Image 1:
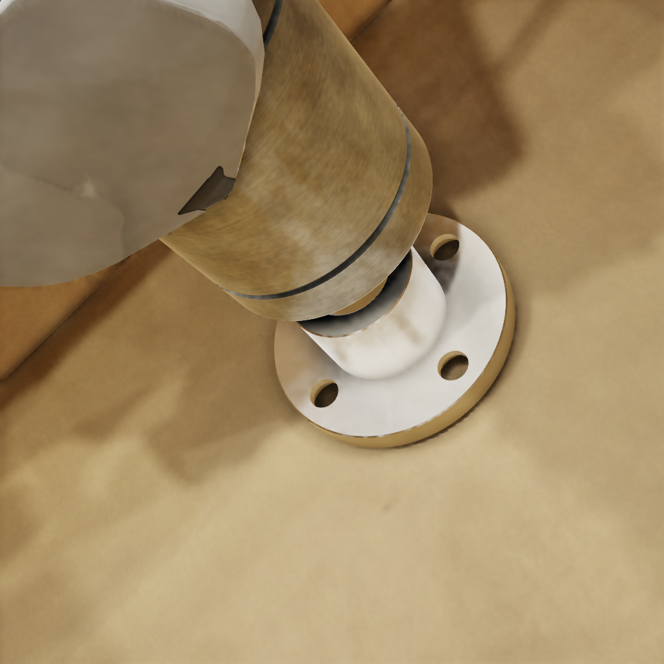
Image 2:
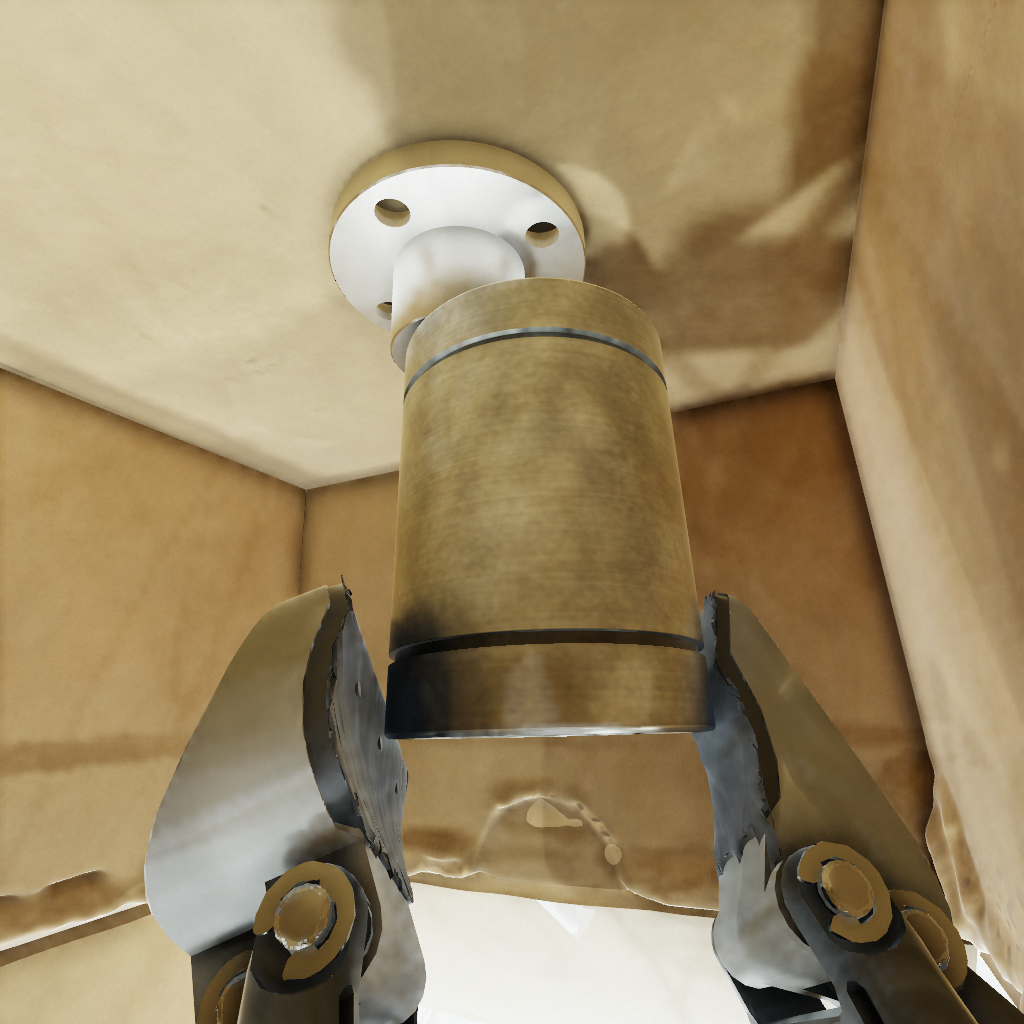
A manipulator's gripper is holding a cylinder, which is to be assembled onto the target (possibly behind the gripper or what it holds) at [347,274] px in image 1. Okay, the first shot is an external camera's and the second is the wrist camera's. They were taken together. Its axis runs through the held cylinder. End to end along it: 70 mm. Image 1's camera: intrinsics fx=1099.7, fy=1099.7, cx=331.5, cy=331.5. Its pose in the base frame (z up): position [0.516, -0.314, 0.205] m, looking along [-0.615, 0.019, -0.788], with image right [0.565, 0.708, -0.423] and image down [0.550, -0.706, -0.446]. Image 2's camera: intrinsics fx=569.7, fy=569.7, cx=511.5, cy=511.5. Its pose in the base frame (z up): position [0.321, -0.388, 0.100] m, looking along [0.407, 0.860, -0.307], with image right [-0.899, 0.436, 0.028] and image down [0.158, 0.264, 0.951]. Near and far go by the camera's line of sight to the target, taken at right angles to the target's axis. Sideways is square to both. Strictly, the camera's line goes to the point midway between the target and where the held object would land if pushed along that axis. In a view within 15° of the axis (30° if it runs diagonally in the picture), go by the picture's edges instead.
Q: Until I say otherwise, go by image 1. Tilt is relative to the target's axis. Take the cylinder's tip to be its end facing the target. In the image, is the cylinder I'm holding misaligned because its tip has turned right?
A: Yes
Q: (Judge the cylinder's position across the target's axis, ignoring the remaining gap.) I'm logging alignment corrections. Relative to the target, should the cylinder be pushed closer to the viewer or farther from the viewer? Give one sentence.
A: It should be pushed closer to the viewer.
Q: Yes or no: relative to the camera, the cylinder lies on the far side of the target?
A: Yes
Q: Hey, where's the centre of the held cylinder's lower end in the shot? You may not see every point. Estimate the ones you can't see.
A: [321, 211]
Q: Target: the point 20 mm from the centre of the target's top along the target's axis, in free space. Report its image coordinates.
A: [303, 223]
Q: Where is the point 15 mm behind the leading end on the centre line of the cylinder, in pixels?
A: [284, 173]
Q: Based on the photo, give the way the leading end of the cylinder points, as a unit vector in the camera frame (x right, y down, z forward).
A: [0.48, 0.41, 0.77]
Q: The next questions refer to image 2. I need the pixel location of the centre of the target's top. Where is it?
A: [459, 356]
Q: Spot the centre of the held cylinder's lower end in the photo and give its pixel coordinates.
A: [532, 369]
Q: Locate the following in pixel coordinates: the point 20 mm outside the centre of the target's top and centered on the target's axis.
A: [459, 444]
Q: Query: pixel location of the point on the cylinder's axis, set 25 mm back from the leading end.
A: [537, 479]
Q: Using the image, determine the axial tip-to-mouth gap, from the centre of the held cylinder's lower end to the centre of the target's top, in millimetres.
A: 4 mm
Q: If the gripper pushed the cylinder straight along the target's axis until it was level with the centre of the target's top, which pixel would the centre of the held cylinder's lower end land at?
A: [531, 352]
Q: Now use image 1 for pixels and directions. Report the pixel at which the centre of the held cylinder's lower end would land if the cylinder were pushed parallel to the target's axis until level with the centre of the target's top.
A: [329, 220]
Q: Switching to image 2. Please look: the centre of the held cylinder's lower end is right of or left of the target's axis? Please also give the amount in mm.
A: Right, 15 mm
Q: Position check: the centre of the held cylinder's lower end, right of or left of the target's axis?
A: Right
